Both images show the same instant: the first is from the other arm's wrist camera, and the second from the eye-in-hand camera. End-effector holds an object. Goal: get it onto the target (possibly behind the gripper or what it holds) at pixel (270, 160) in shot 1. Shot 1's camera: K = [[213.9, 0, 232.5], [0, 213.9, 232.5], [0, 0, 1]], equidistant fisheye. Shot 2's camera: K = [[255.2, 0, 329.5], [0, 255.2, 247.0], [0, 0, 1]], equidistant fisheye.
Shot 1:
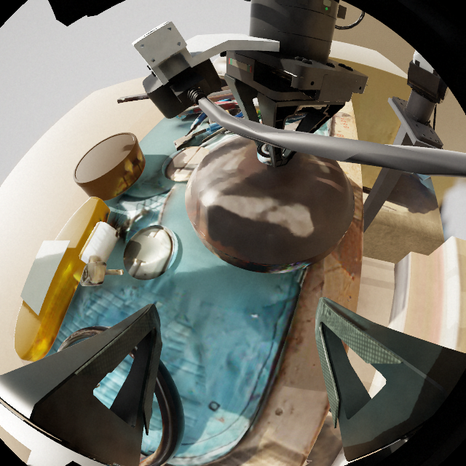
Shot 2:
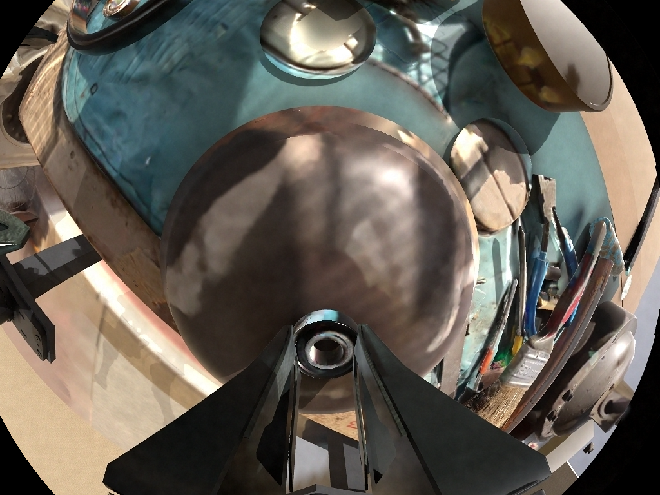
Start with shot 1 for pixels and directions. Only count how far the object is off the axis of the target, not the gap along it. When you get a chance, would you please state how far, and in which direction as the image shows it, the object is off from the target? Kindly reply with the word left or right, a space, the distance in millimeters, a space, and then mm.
right 1 mm

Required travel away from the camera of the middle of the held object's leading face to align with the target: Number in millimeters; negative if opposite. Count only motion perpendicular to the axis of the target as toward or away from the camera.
0
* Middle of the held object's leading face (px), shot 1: (271, 155)
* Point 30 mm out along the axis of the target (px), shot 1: (270, 135)
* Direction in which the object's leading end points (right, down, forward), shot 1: [0.16, 0.47, 0.87]
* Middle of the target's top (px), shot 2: (326, 328)
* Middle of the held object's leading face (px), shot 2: (326, 339)
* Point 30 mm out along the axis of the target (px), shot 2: (331, 379)
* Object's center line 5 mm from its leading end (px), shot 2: (326, 346)
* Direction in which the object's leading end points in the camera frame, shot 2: [-0.03, -0.23, 0.97]
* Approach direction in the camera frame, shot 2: [-0.06, -0.29, 0.95]
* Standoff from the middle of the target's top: 6 mm
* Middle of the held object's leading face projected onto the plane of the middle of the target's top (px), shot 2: (325, 330)
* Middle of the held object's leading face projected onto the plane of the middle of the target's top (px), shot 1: (271, 160)
